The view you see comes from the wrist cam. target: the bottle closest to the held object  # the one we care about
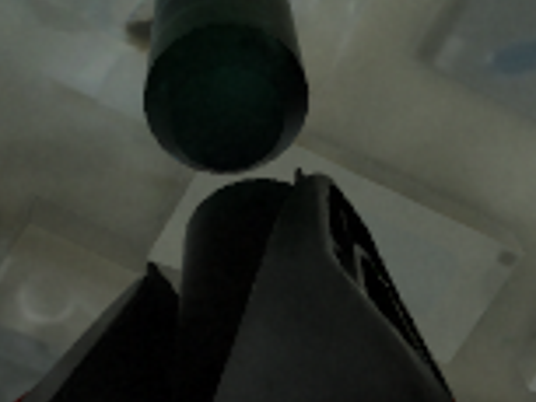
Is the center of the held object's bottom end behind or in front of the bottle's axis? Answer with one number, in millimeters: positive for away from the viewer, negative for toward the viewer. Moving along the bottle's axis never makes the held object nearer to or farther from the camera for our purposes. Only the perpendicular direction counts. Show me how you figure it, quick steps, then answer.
Leading end at (259, 243), bottle at (227, 119)
Gap along the axis ≈ 28.1 mm
Pushed straight on, it lands at (250, 139)
Its miss has a component of 21.7 px away from the viewer
Scale that way ≈ 5.46 px/mm
Offset = 21.7 / 5.46 = 4.0 mm
Final answer: 4.0
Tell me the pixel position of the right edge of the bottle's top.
(289, 114)
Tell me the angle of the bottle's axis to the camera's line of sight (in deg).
29
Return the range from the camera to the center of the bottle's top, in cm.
16.9 cm
